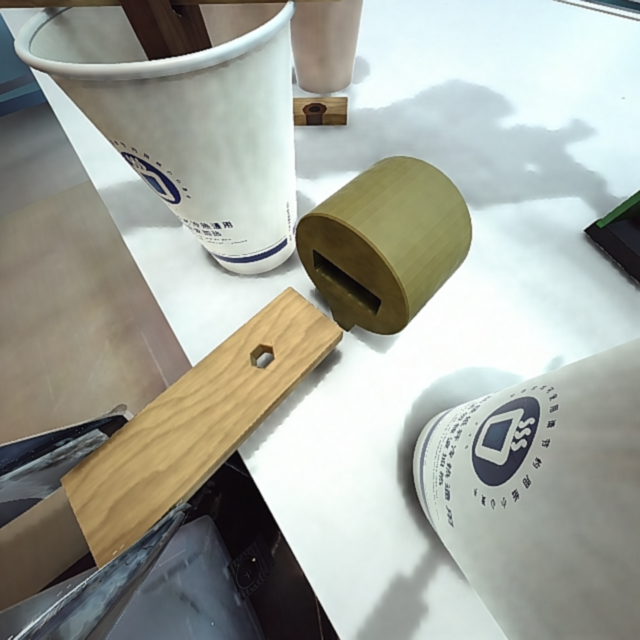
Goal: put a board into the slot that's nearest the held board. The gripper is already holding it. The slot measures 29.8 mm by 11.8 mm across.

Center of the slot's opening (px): [344, 283]
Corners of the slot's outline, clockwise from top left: [312, 248], [382, 300], [375, 317], [314, 269]
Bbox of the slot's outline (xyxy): [312, 248, 382, 317]
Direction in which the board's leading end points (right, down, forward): [0.69, -0.66, 0.31]
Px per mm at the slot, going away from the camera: 1.3
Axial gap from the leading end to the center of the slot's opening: 12.5 mm
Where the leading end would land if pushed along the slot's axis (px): [340, 289]
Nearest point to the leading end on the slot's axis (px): [318, 306]
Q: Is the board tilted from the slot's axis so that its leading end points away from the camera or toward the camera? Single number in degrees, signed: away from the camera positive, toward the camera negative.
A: 2.5
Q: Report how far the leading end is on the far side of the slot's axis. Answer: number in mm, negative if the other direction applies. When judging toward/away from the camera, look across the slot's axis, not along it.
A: 6.3
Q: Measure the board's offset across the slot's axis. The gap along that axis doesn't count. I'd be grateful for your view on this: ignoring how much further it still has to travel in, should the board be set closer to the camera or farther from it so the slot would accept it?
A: closer
